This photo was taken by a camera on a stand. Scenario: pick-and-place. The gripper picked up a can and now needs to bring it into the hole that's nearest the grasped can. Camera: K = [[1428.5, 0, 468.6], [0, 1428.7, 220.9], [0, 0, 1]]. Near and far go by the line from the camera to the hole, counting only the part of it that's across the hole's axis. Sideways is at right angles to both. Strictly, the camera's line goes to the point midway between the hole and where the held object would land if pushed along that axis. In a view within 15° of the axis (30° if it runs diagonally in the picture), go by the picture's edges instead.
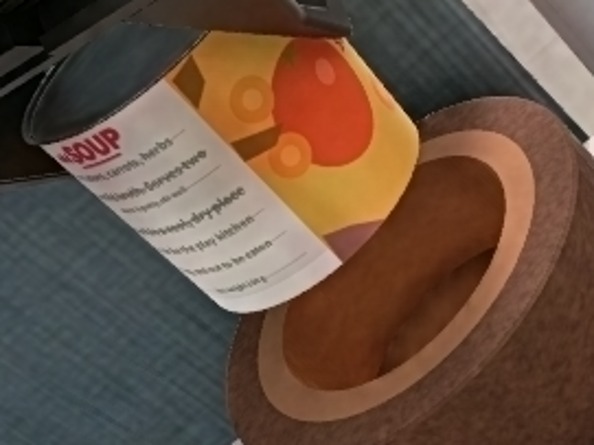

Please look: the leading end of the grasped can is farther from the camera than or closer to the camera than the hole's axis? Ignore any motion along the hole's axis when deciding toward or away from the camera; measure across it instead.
farther
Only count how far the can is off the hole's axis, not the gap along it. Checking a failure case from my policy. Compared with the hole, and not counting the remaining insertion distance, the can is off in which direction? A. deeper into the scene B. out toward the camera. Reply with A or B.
A
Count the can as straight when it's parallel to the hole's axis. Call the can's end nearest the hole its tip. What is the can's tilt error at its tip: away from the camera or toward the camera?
The tip is off by 2° toward the camera.
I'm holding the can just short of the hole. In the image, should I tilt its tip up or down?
Up
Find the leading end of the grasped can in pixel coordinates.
[312, 208]
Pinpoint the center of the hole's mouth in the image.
[389, 268]
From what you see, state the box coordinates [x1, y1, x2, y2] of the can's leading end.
[210, 112, 418, 312]
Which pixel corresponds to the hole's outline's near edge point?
[449, 322]
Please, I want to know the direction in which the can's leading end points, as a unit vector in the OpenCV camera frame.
[0.57, 0.65, 0.50]
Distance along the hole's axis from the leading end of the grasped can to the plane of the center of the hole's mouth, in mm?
23.7 mm
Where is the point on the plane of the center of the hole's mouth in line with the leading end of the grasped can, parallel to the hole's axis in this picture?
[380, 270]
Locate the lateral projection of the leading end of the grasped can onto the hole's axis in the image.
[321, 206]
